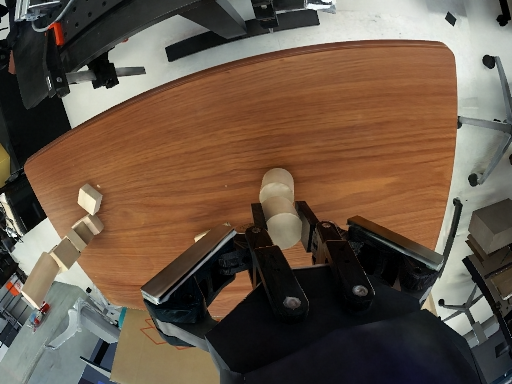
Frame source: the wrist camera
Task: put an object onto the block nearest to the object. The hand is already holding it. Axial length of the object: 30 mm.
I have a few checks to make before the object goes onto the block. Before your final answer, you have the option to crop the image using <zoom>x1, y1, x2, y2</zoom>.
<zoom>240, 150, 340, 250</zoom>
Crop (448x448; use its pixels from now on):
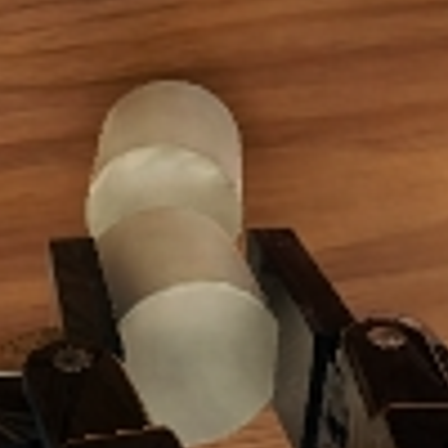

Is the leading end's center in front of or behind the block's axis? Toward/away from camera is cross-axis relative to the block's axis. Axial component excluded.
behind

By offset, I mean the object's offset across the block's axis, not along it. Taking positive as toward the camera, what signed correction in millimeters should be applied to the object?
+5 mm

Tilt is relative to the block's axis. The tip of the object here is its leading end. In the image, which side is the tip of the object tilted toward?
Left

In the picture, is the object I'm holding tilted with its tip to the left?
Yes

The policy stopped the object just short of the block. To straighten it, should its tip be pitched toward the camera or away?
Its tip should be pitched toward the camera.

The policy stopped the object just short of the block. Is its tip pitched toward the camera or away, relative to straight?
Its tip is pitched away from the camera.
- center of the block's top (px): (163, 216)
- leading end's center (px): (160, 282)
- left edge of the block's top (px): (84, 211)
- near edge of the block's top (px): (168, 145)
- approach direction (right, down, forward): [0.11, -0.48, 0.87]
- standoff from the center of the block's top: 13 mm
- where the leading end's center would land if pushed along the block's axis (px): (162, 241)
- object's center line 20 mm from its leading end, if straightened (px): (155, 353)
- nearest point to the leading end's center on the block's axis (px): (161, 256)
